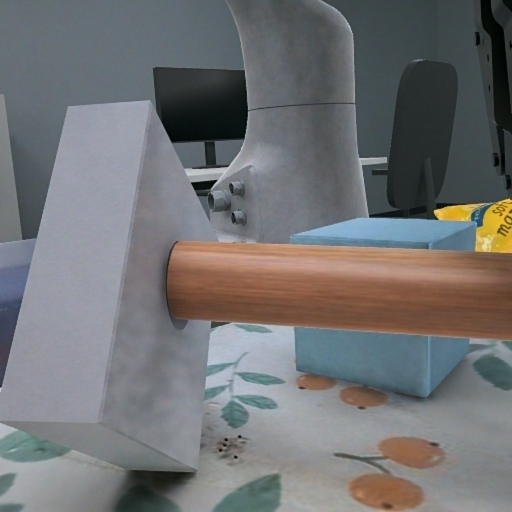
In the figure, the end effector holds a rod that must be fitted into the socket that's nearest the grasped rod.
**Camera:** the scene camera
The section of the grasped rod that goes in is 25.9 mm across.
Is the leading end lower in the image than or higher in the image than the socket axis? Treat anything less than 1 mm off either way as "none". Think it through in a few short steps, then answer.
Leading end at [178, 279], socket at [180, 285]
Gap along the axis ≈ 1.1 mm
Pushed straight in, it lands at [175, 279]
Its miss has a component of 5.9 px up in the image
Scale that way ≈ 3.02 px/mm
Offset = 5.9 / 3.02 = 2.0 mm
Final answer: higher

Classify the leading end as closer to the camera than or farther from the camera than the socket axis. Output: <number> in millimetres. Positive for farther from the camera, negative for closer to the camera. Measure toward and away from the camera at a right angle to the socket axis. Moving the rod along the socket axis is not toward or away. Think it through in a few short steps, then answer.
Leading end at [178, 279], socket at [180, 285]
Gap along the axis ≈ 1.1 mm
Pushed straight in, it lands at [175, 279]
Its miss has a component of 4.9 px closer to the camera
Scale that way ≈ 0.91 px/mm
Offset = 4.9 / 0.91 = 5.4 mm
Final answer: -5.4

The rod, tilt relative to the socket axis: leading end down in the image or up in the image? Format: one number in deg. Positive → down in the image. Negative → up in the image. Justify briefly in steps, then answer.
Leading end at [178, 279]
50 mm back along its center line: [332, 288]
If it were straight, that would be at [332, 276]
The difference has a component of 11.7 px down in the image
At about 3.2 px/mm, that's 11.7 / 3.2 = 3.7 mm
Its tail end leans asin(3.7 / 50) = 4° that way, so its leading end points up in the image
Final answer: -4

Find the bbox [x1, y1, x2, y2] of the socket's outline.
[165, 241, 192, 330]

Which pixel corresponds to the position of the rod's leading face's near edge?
[165, 279]

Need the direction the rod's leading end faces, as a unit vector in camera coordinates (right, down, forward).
[-0.98, -0.05, 0.17]

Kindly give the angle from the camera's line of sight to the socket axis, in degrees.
73 degrees

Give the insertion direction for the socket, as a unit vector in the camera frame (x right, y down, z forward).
[-0.98, 0.03, 0.18]
